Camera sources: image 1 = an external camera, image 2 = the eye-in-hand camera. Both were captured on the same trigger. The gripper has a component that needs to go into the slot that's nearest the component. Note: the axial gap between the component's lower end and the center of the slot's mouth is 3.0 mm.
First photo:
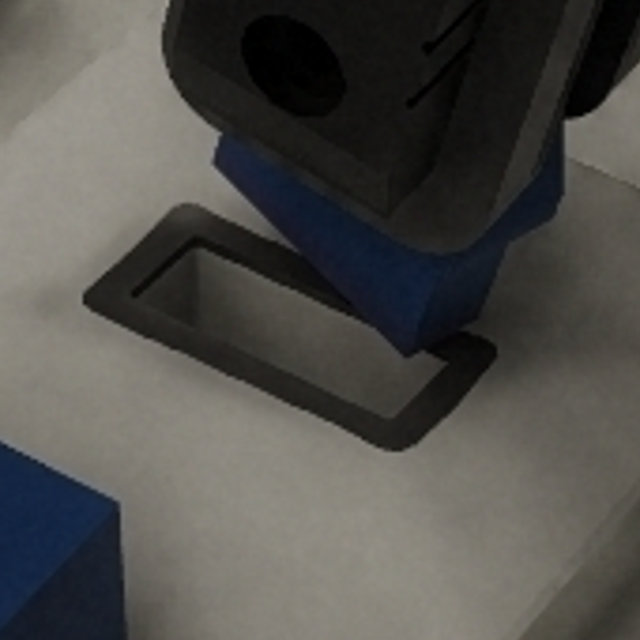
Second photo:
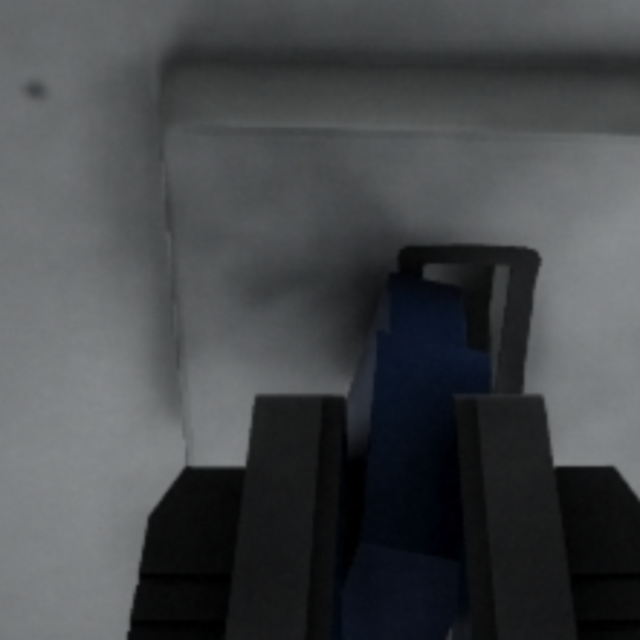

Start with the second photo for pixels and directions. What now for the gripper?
Swing the component's tail end 13° further from the camera, pivoting on its leading end. Roll it 13° anticlockwise, as seen from its tail end. Move the component 5.6 mm to the right. Then slide it straight in.
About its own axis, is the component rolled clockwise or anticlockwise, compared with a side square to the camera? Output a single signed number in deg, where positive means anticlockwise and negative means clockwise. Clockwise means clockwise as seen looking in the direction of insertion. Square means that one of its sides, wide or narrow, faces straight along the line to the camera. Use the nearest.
-16
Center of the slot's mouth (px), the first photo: (290, 324)
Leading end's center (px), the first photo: (343, 240)
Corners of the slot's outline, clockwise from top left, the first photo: (125, 296), (195, 231), (457, 353), (391, 423)
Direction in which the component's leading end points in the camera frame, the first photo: [-0.25, 0.67, 0.70]
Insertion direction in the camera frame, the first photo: [-0.06, 0.77, 0.63]
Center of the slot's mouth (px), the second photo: (460, 337)
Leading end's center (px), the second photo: (396, 363)
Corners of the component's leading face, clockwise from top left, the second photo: (389, 271), (462, 287), (403, 448), (334, 434)
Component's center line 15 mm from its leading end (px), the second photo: (398, 486)
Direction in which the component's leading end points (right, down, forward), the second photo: [-0.01, -0.52, 0.85]
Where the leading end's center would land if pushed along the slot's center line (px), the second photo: (396, 335)
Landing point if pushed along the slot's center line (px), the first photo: (341, 276)
